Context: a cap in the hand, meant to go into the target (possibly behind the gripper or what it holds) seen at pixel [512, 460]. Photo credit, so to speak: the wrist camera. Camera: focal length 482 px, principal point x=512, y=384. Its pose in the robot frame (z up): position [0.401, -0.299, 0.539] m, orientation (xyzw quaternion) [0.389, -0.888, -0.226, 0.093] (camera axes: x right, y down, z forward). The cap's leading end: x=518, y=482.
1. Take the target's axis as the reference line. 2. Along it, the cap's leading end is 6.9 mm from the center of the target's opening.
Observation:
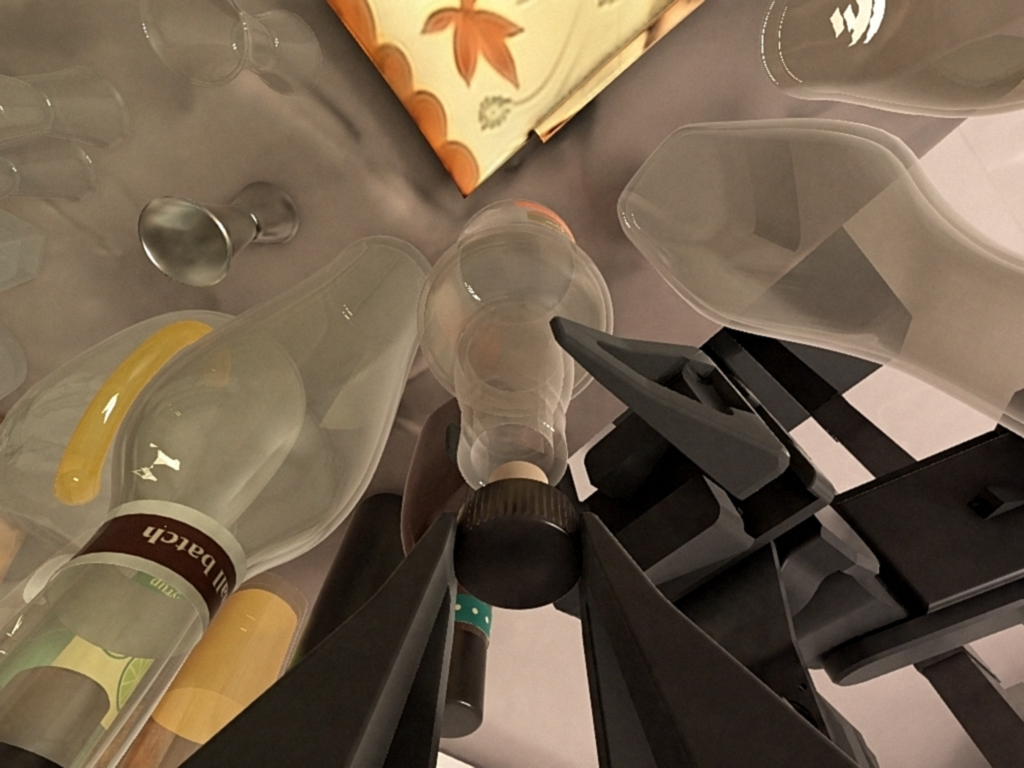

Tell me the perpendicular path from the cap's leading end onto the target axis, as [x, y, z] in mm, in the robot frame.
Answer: [2.4, -0.1, 0.0]

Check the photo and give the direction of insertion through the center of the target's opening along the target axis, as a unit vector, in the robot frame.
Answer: [0.00, 0.00, -1.00]

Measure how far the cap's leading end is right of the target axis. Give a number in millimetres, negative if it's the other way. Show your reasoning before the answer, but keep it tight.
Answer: Leading end at x=518, y=482, target at x=512, y=460
Gap along the axis ≈ 6.9 mm
Pushed straight in, it lands at x=518, y=466
Its miss has a component of 5.8 px right
Scale that way ≈ 3.7 px/mm
Offset = 5.8 / 3.7 = 1.6 mm
So: 1.6

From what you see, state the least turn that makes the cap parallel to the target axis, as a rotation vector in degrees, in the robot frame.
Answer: [0, -1, 0]

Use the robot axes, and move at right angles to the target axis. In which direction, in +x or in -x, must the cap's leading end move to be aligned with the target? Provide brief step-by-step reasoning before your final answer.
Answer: Move right ≈ -1.6 mm, along [-0.68, -0.73, 0.00]
Move away from the camera ≈ -1.8 mm, along [-0.73, 0.68, 0.00]
x: -1.6 × -0.68 + -1.8 × -0.73 = 2.4 mm
So: +x

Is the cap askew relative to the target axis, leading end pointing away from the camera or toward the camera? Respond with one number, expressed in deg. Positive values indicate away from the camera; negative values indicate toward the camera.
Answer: 1

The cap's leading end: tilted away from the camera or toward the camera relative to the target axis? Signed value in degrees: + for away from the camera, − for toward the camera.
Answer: 1

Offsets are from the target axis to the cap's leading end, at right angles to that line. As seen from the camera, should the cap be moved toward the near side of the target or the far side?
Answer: near

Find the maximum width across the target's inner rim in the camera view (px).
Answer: 85 px

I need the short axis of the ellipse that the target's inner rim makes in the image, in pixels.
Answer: 68 px

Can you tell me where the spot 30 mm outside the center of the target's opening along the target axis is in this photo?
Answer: x=510, y=546

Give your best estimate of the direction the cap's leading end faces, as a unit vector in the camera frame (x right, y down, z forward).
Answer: [0.01, -0.46, 0.89]

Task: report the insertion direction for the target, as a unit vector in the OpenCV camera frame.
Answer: [0.01, -0.47, 0.88]

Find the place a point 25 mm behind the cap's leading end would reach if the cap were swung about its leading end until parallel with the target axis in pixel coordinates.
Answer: x=518, y=559
